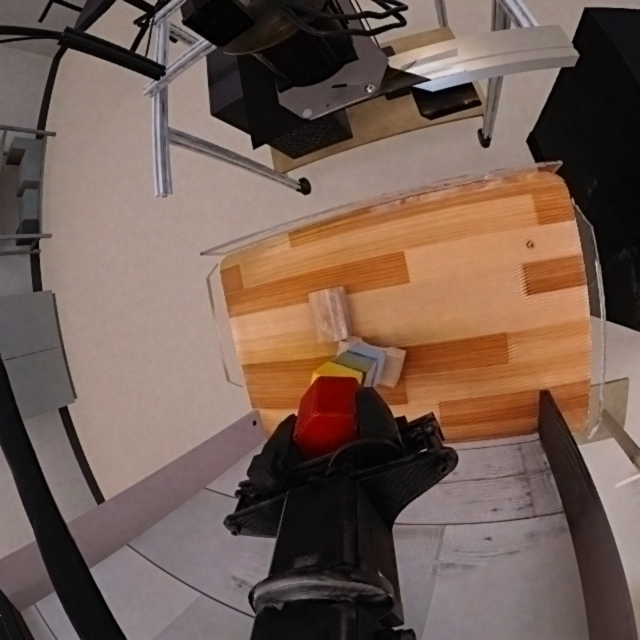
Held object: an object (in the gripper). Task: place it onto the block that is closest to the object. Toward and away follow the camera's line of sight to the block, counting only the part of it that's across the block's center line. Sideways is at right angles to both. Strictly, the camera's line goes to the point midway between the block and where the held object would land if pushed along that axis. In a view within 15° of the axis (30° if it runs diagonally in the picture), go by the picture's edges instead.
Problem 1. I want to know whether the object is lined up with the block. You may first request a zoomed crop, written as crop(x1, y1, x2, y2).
crop(270, 330, 420, 480)
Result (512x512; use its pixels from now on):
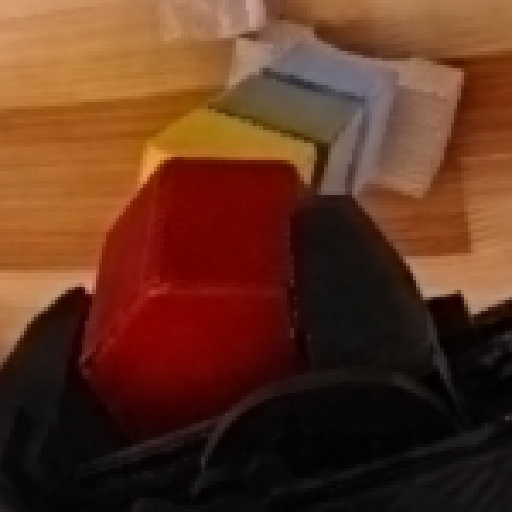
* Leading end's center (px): (224, 248)
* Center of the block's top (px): (192, 233)
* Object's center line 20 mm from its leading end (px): (222, 311)
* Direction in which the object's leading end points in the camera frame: [0.05, -0.28, 0.96]
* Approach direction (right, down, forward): [0.41, -0.15, 0.90]
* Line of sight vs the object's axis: 31 degrees
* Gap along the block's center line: 14.0 mm
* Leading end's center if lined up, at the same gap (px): (162, 261)
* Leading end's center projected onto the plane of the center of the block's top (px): (251, 220)

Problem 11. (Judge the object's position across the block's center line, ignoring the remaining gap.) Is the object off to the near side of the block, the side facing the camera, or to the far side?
near

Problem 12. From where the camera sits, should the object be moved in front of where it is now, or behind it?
behind
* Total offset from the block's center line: 13.2 mm
